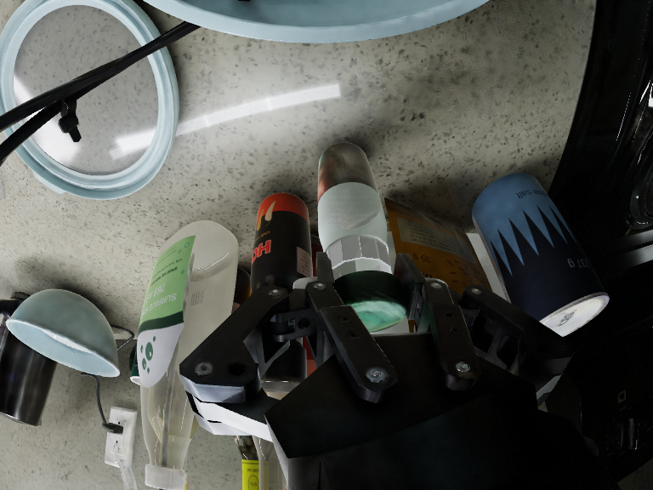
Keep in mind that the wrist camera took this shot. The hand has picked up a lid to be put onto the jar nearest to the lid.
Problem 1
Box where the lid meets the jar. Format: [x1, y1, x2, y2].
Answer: [300, 240, 420, 360]
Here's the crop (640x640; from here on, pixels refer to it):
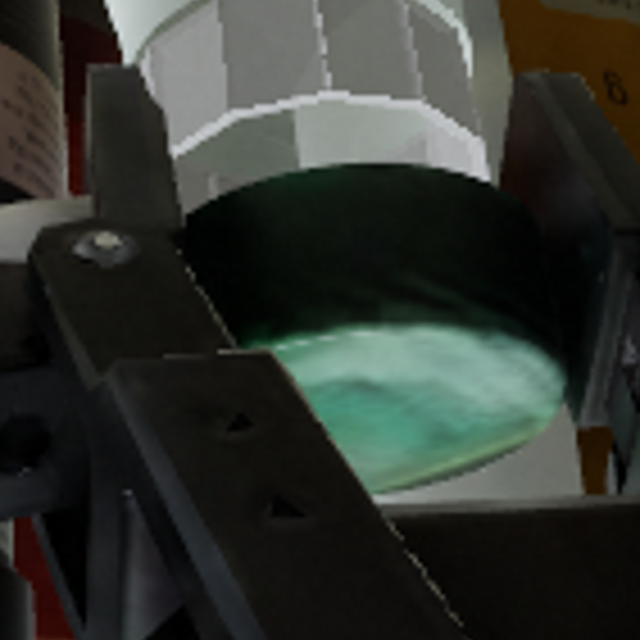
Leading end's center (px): (344, 271)
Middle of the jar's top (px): (315, 200)
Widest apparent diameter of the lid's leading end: 402 px
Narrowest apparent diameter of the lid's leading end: 202 px
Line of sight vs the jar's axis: 57 degrees
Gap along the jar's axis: 4.9 mm
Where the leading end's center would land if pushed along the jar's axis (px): (339, 231)
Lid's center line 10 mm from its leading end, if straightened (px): (356, 357)
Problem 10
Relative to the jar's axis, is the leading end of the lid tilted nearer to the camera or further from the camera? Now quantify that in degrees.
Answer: 1 degree nearer
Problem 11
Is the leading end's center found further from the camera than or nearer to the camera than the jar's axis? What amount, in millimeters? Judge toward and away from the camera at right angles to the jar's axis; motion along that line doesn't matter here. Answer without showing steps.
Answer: 6.5 mm further
